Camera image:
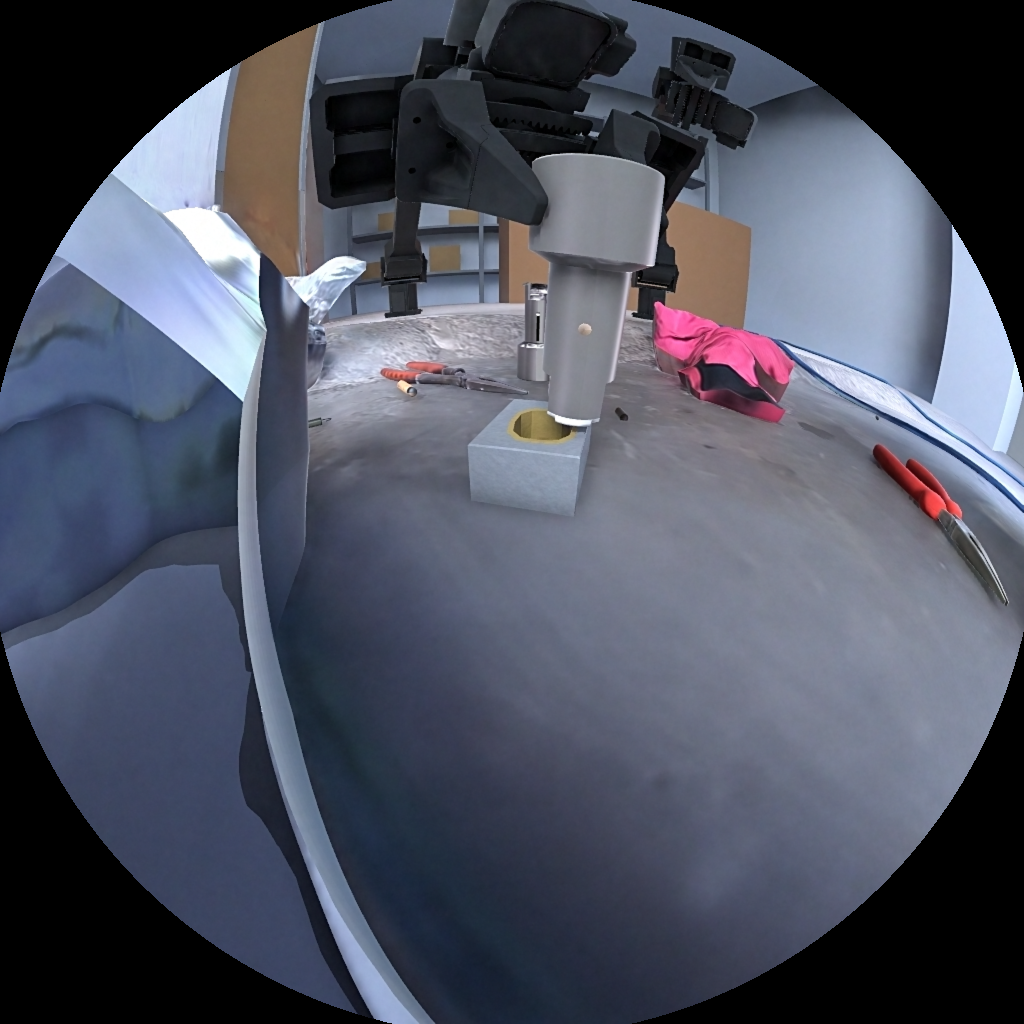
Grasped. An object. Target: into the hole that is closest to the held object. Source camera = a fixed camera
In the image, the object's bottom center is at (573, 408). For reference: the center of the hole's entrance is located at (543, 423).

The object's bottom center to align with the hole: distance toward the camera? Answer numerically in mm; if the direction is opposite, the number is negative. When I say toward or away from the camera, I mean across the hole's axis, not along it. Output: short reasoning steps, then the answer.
Bottom at (573, 408), hole at (543, 423)
Gap along the axis ≈ 5.3 mm
Pushed straight in, it lands at (572, 420)
Its miss has a component of 4.9 px away from the camera
Scale that way ≈ 0.8 px/mm
Offset = 4.9 / 0.8 = 6.1 mm
Final answer: 6.1
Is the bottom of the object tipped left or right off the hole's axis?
left
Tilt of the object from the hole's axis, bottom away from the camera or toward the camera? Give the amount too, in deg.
away, 10°
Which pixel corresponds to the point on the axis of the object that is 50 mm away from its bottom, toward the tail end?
(588, 286)
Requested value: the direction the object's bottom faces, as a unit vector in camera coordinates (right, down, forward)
[-0.03, 0.72, 0.69]
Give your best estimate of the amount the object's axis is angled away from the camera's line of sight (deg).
64°
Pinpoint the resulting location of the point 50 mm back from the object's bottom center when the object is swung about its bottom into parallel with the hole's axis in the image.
(580, 285)
